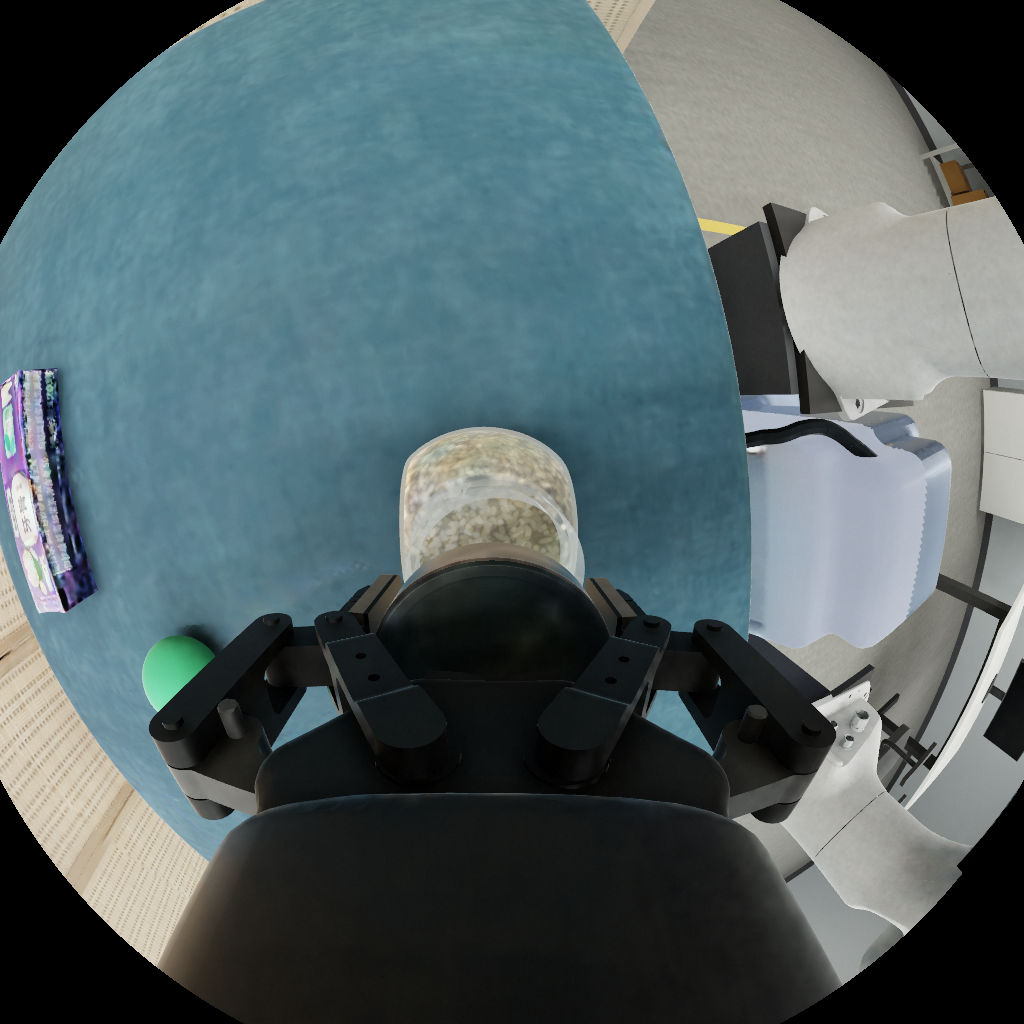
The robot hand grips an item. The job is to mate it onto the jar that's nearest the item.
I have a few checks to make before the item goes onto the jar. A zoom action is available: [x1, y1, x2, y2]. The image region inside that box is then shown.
[270, 340, 640, 710]
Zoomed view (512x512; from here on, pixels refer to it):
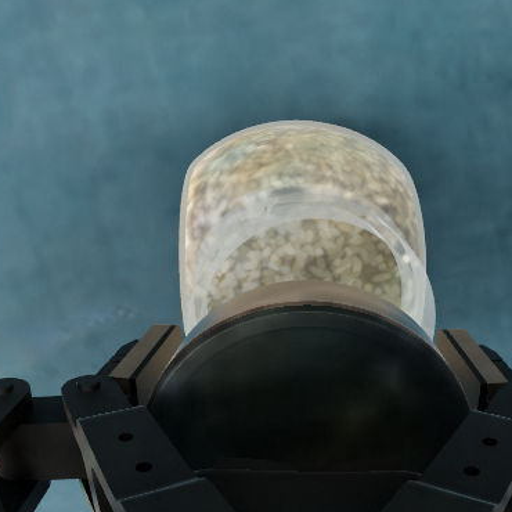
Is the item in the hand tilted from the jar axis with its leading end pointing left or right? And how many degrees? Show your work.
Leading end at [308, 423]
10 mm back along its center line: [308, 445]
If it were straight, that would be at [312, 449]
The difference has a component of 3.3 px left
At about 4.88 px/mm, that's 3.3 / 4.88 = 0.7 mm
Its tail end leans asin(0.7 / 10) = 4° that way, so its leading end points right
Final answer: 4° right
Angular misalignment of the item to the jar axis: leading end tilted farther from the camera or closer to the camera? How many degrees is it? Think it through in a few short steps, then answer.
Leading end at [308, 423]
10 mm back along its center line: [308, 445]
If it were straight, that would be at [312, 449]
The difference has a component of 5.0 px closer to the camera
At about 3.9 px/mm, that's 5.0 / 3.9 = 1.3 mm
Its tail end leans asin(1.3 / 10) = 7° that way, so its leading end points farther from the camera
Final answer: 7° farther
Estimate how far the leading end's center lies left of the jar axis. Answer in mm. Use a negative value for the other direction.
6.0
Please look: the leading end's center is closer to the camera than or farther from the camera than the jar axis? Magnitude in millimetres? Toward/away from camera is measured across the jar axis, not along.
14.4 mm farther
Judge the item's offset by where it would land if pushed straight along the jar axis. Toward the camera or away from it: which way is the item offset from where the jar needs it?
Away
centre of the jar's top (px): [314, 330]
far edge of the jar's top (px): [336, 433]
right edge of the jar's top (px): [436, 302]
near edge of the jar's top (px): [288, 206]
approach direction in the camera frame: [-0.14, -0.23, 0.96]
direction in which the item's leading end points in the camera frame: [-0.05, -0.12, 0.99]
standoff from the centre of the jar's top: 17.0 mm
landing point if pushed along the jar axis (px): [301, 387]
